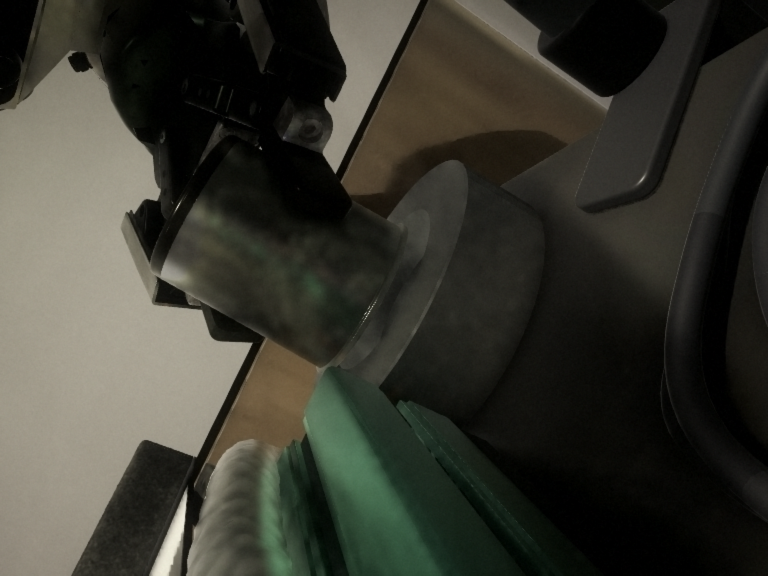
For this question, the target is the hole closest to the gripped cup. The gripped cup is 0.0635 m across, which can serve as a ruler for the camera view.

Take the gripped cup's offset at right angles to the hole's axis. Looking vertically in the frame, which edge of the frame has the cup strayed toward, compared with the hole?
The bottom edge
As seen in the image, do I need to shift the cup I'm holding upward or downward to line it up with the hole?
upward
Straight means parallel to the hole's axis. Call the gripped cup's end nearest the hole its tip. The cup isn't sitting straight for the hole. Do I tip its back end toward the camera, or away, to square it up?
Toward
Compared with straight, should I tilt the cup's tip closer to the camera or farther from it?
Farther from the camera.
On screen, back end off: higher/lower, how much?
Higher, 3°
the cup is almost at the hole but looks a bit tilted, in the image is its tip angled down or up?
its tip is angled down.
